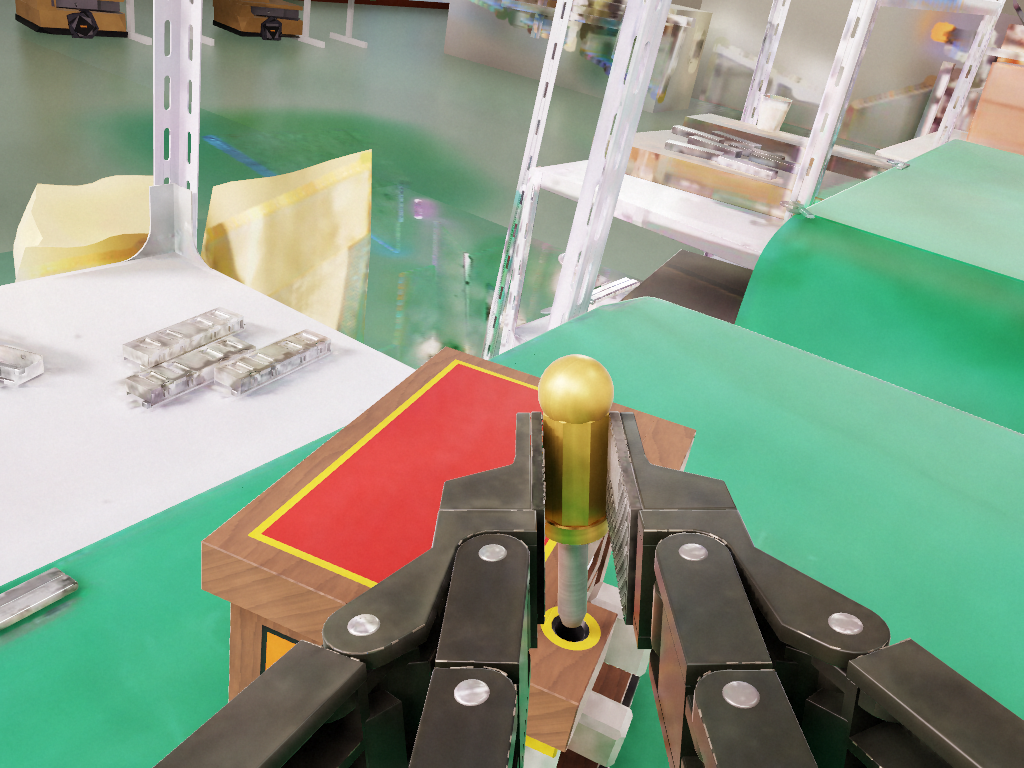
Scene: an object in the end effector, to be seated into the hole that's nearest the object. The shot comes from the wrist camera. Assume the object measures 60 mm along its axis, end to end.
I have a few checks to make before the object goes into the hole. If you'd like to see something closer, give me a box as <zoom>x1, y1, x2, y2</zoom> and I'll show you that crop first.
<zoom>510, 510, 690, 690</zoom>
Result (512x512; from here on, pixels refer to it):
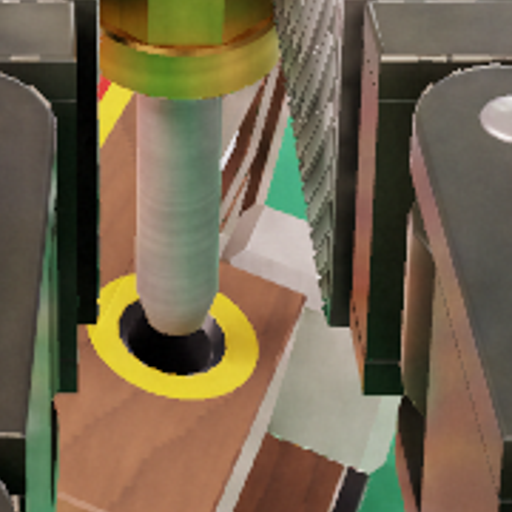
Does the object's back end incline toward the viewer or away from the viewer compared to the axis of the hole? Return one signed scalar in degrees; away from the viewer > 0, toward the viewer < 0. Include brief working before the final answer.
If it were straight, the object would be seen about 48° from end-on
It's seen about 50° from end-on
Its back end leans 50 - 48 = 2° away from the viewer, so its bottom points toward the viewer
Final answer: 2
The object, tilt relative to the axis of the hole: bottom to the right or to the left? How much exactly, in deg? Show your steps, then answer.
Bottom at [176, 319]
20 mm back along its center line: [180, 92]
If it were straight, that would be at [233, 106]
The difference has a component of 55.2 px to the left
At about 14.41 px/mm, that's 55.2 / 14.41 = 3.8 mm
Its back end leans asin(3.8 / 20) = 11° that way, so its bottom points to the right
Final answer: 11° right
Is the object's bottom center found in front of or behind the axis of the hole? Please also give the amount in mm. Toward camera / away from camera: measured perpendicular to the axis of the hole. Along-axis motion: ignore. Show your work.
Bottom at [176, 319], hole at [172, 334]
Gap along the axis ≈ 3.0 mm
Pushed straight in, it lands at [168, 350]
Its miss has a component of 16.6 px toward the viewer
Scale that way ≈ 9.31 px/mm
Offset = 16.6 / 9.31 = 1.8 mm
Final answer: 1.8 mm in front
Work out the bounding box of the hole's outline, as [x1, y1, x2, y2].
[125, 299, 219, 369]
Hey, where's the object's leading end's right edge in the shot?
[210, 324]
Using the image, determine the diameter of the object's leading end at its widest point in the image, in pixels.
68
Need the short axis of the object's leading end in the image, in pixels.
45
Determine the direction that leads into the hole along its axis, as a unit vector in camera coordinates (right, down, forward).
[-0.17, 0.87, 0.46]
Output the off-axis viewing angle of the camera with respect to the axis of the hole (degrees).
48
